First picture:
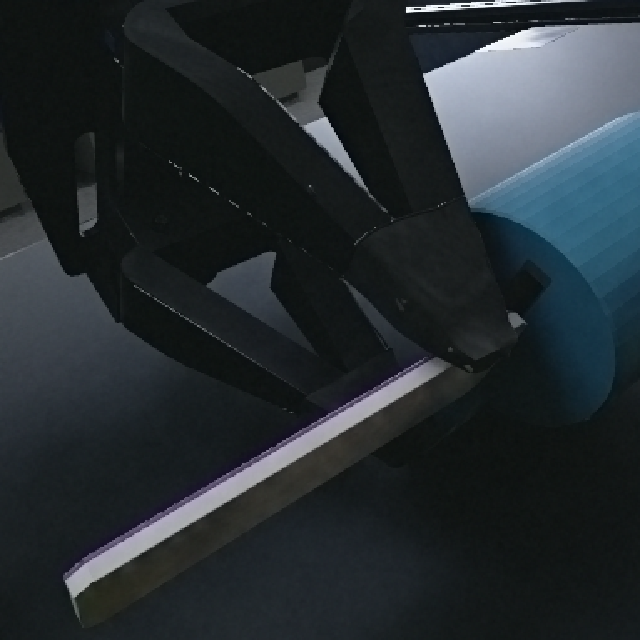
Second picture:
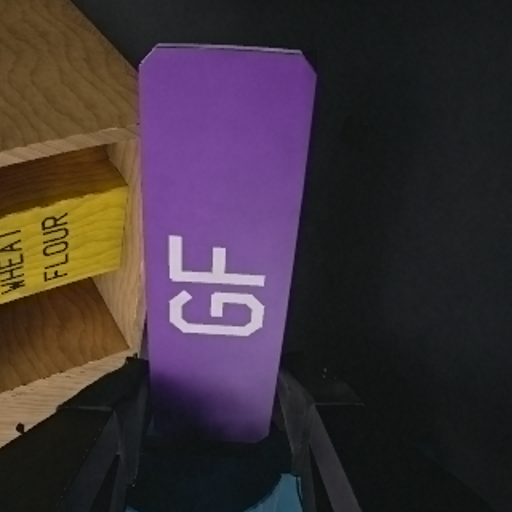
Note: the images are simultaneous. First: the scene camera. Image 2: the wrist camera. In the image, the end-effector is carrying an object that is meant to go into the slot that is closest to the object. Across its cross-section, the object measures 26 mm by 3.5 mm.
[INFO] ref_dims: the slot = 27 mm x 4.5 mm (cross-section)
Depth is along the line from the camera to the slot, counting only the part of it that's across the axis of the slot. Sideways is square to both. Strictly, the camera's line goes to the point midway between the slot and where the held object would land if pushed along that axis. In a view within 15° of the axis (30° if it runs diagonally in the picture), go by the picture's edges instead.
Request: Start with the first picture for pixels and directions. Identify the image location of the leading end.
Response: (495, 348)
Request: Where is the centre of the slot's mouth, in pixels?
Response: (499, 321)
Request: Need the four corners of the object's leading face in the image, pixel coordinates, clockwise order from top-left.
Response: (516, 305), (531, 321), (477, 385), (464, 371)
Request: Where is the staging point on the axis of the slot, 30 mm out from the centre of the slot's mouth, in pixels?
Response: (378, 403)
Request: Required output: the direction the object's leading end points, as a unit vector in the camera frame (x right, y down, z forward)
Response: [0.84, -0.39, 0.37]
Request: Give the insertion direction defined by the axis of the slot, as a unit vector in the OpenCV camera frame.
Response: [0.81, -0.42, 0.40]
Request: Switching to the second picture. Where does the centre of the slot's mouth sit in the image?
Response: (190, 446)
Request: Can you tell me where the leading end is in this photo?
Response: (210, 435)
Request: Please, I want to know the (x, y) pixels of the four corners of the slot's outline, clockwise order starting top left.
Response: (133, 436), (250, 442), (250, 457), (130, 450)
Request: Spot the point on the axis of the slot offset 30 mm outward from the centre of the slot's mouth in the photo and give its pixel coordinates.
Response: (190, 341)
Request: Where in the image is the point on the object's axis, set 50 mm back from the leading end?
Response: (219, 244)
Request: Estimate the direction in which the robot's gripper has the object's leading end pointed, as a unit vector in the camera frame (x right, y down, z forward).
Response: [-0.04, 0.74, 0.67]
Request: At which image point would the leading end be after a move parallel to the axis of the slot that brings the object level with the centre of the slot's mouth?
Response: (210, 439)
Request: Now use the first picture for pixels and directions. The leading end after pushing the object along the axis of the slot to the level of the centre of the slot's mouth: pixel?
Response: (500, 345)
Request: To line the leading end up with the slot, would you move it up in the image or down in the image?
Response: Up
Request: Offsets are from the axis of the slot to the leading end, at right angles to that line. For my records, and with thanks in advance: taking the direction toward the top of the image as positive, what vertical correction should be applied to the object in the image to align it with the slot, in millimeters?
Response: +3.5 mm
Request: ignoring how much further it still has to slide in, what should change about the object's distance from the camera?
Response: make it closer
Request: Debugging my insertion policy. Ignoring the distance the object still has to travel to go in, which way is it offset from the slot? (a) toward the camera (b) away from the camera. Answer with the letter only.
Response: b
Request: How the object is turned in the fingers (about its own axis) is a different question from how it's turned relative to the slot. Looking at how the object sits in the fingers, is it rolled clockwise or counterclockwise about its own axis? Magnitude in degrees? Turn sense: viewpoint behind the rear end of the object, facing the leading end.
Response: Clockwise, 1°
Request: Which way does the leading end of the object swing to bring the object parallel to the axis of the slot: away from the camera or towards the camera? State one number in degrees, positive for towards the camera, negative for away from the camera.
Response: -1
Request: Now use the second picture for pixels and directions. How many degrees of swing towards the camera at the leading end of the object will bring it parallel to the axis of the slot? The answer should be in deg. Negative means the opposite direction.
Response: +3
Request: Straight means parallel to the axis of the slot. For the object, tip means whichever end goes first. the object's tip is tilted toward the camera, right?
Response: no
